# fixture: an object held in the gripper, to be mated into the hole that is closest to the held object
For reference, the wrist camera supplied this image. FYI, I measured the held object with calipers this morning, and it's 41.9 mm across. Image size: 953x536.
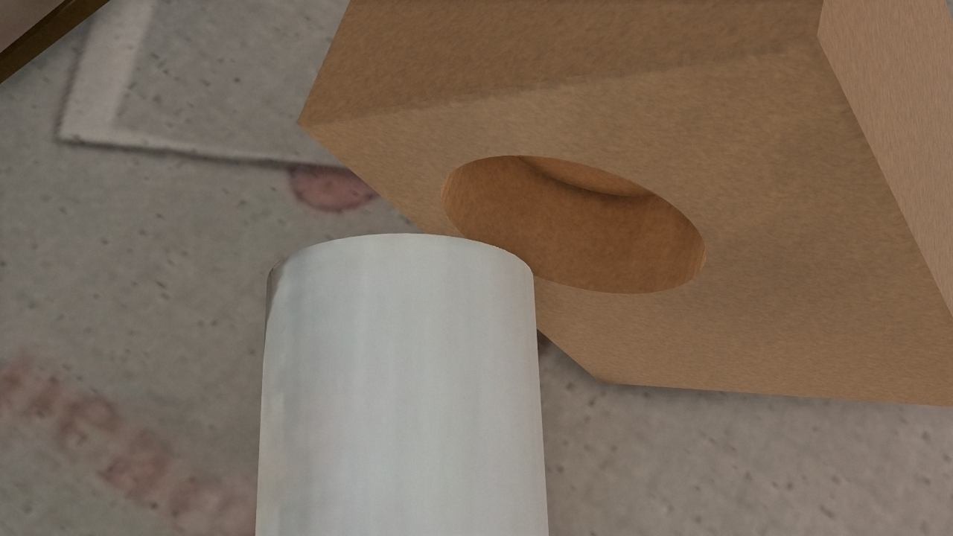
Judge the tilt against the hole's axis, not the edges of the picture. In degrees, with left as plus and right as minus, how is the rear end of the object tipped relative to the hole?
-18.9°

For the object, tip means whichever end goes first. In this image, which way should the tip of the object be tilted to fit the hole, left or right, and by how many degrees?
Right, 18.9 degrees

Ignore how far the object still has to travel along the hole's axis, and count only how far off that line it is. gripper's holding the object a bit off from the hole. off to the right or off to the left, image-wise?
to the left

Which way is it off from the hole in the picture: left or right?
Left

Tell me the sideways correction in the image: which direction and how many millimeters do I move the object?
Right, 23.3 mm
